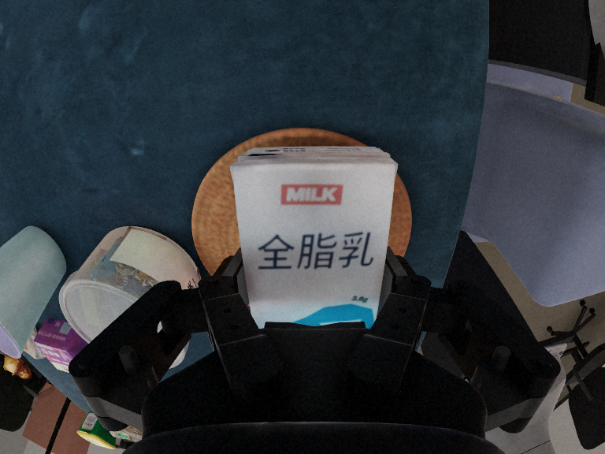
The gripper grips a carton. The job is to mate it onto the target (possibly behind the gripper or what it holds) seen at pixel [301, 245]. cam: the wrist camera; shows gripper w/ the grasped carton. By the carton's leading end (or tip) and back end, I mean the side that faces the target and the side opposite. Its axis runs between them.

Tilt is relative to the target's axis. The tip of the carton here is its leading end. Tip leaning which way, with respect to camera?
Away from the camera.
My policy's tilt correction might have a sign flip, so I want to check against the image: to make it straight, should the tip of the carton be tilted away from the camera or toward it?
The tip should be tilted toward the camera.
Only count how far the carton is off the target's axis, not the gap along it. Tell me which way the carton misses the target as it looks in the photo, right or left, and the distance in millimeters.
Right, 8 millimeters
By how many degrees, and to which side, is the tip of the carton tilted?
2° to the right
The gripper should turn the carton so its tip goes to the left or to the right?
So the tip goes to the left.
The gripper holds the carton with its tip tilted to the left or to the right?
The tip is tilted to the right.
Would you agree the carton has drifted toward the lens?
Yes
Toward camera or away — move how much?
22 mm away from the camera.
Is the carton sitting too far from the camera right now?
No
